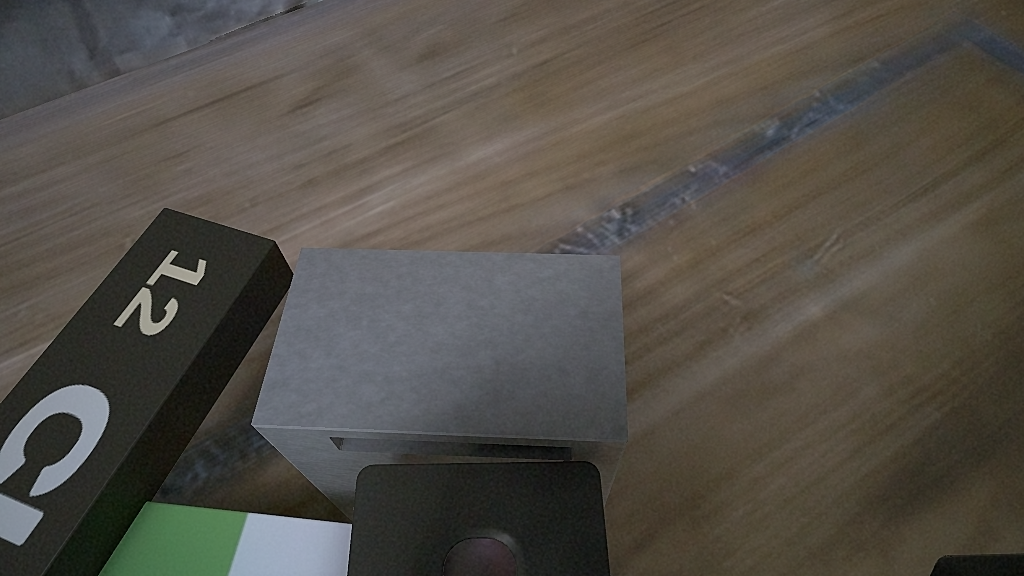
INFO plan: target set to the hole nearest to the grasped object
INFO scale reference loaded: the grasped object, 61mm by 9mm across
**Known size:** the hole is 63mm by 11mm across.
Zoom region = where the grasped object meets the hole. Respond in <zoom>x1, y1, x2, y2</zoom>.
<zoom>310, 116, 770, 576</zoom>
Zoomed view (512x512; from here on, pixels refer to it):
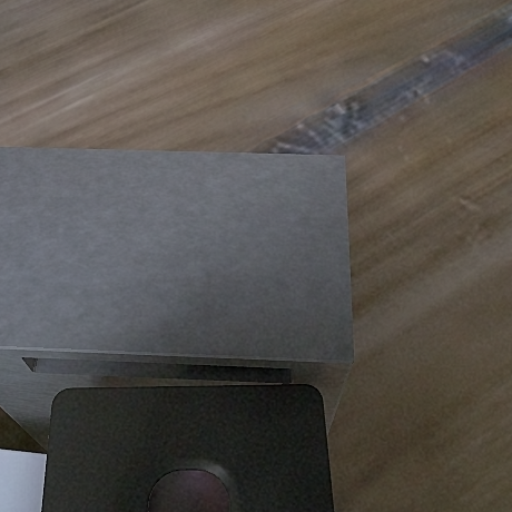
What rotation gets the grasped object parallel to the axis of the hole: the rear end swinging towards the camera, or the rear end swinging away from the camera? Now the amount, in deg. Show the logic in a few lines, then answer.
Leading end at (188,390)
20 mm back along its center line: (189,482)
If it were straight, that would be at (181,482)
The difference has a component of 0.2 px away from the camera
At about 0.89 px/mm, that's 0.2 / 0.89 = 0.2 mm
Its rear end leans asin(0.2 / 20) = 1° that way, so its leading end points towards the camera
Final answer: 1° towards
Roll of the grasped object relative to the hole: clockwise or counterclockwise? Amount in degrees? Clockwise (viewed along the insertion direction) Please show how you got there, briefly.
Across its leading end, its midline runs from (59,392) to (315,388)
Matched to the hole, that would run from (61,395) to (316,385)
So it's rolled about 4° clockwise
Final answer: 4° clockwise
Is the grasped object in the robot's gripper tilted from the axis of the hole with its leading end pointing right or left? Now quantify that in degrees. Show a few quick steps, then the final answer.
Leading end at (188,390)
20 mm back along its center line: (189,482)
If it were straight, that would be at (181,482)
The difference has a component of 7.8 px right
At about 4.61 px/mm, that's 7.8 / 4.61 = 1.7 mm
Its rear end leans asin(1.7 / 20) = 5° that way, so its leading end points left
Final answer: 5° left
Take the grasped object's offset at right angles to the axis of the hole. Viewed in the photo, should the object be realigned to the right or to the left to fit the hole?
Left
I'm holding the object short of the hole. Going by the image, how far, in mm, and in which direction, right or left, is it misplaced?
7.4 mm, right
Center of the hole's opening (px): (158,370)
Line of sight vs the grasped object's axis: 74°
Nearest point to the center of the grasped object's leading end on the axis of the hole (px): (156,388)
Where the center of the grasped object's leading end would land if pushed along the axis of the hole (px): (190,372)
